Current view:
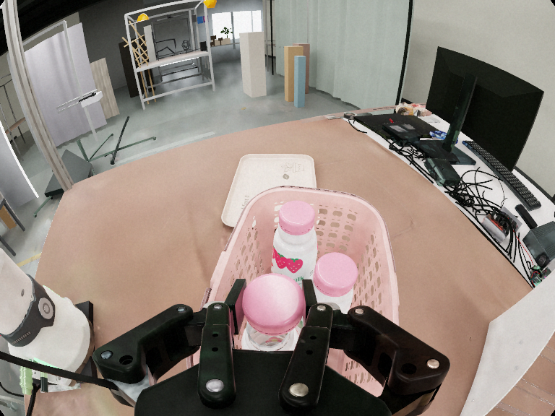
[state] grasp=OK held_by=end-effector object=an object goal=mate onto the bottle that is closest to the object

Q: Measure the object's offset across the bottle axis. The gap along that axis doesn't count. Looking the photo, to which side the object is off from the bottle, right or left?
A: Right
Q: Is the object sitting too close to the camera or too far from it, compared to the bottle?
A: Too far
